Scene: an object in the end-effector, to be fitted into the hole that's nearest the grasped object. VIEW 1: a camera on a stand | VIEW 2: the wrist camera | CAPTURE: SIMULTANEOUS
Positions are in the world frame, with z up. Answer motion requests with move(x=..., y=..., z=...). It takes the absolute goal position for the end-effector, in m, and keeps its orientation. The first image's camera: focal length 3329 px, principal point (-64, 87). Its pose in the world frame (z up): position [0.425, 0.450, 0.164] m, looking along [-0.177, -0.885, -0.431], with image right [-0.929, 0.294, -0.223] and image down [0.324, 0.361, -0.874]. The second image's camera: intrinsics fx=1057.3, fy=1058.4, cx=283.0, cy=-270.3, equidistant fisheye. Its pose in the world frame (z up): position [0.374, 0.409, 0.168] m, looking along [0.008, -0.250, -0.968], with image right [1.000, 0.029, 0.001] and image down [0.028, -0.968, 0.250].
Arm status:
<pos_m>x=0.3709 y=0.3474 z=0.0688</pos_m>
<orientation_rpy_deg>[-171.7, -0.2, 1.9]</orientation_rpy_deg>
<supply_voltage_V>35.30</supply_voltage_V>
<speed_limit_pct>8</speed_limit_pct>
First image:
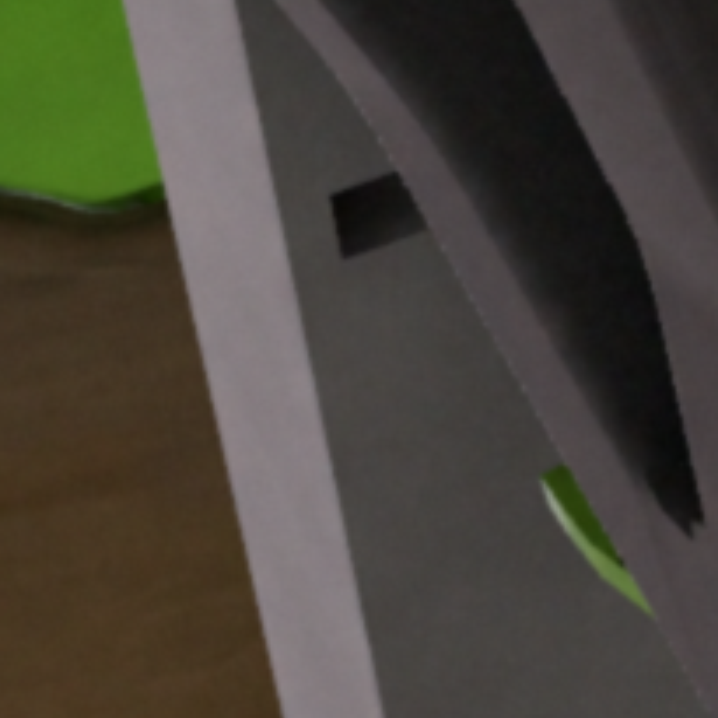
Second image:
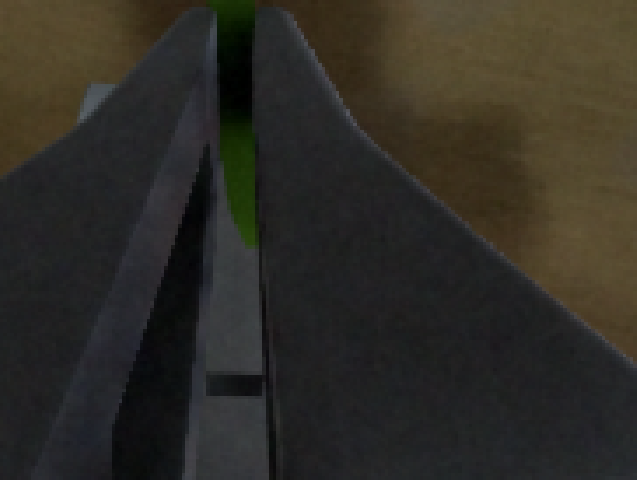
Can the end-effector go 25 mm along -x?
move(x=0.3459, y=0.3474, z=0.0688)
